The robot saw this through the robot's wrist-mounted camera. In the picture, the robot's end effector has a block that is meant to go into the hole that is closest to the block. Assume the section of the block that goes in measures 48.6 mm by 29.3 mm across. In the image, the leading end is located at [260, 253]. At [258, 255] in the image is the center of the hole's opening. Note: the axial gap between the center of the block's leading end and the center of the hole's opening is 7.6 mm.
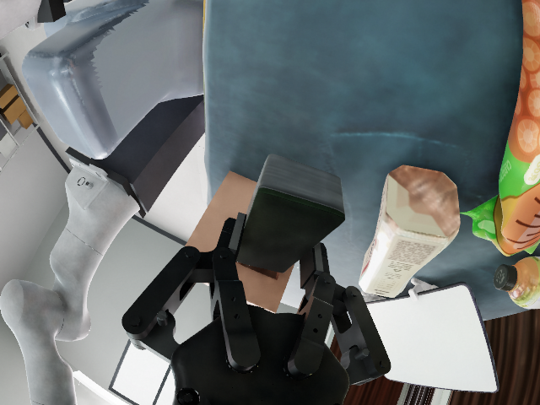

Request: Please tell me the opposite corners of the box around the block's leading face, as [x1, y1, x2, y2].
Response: [233, 234, 283, 273]
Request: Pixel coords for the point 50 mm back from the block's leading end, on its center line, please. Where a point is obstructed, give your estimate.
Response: [275, 231]
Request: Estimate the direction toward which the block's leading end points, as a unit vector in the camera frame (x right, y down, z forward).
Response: [-0.26, 0.51, 0.82]
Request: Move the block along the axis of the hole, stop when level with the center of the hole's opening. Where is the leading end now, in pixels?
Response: [259, 255]
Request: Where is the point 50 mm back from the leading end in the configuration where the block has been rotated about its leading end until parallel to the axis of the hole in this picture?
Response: [272, 236]
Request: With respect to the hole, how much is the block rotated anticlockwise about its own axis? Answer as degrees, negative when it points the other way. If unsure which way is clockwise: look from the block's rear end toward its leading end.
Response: 10
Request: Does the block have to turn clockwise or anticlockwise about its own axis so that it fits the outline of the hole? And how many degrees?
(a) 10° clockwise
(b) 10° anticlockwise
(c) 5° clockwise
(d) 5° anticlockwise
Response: a
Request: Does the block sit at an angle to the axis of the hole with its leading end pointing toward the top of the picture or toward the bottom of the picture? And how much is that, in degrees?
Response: Down, 5°
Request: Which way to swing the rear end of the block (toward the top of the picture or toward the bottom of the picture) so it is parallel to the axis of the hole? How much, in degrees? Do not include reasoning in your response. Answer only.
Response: Down, 5°
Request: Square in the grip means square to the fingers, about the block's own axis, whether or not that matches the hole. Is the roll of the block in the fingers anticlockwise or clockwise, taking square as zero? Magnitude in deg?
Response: Clockwise, 1°
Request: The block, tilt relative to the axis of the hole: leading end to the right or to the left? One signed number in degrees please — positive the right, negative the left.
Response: -3
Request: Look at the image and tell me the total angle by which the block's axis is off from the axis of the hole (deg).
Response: 5°
